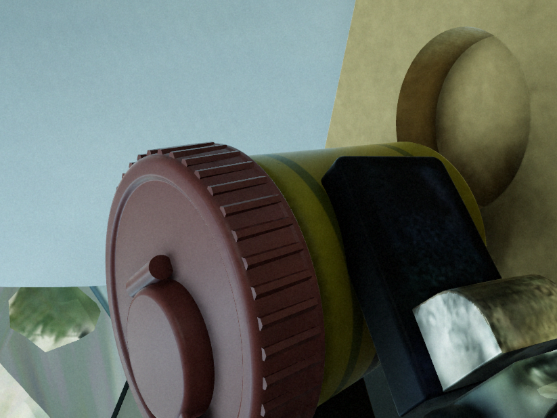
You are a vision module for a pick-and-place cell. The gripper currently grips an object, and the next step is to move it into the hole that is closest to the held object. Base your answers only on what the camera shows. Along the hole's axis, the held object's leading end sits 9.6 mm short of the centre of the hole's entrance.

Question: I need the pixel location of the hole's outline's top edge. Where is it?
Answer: [453, 28]
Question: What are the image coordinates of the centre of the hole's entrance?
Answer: [455, 118]
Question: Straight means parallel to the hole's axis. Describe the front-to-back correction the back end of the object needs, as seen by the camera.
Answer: Leaning away from the camera
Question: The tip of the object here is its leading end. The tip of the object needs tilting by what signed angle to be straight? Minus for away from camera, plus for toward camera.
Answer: +5°
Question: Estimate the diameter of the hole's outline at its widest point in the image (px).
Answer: 186
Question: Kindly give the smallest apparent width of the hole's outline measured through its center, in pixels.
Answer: 134
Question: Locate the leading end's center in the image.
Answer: [416, 230]
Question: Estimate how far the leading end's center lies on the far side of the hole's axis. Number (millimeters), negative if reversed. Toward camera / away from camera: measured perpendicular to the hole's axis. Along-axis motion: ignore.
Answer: +3.1
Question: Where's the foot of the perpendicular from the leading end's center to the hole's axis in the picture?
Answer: [423, 116]
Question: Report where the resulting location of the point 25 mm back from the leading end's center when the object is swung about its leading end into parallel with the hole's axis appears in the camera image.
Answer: [315, 239]
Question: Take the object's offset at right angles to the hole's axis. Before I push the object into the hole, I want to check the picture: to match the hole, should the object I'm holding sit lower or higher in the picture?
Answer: higher
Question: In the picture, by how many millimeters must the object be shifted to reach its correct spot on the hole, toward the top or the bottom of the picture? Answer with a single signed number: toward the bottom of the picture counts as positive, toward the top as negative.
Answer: -23.7 mm
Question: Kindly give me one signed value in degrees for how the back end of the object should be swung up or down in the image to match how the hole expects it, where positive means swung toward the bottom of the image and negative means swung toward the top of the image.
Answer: -9°
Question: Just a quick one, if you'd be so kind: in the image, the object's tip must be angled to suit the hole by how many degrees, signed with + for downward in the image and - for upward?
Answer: +9°
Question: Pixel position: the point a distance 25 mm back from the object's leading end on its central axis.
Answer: [323, 261]
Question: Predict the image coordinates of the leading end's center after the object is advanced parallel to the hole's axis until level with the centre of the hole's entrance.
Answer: [448, 227]
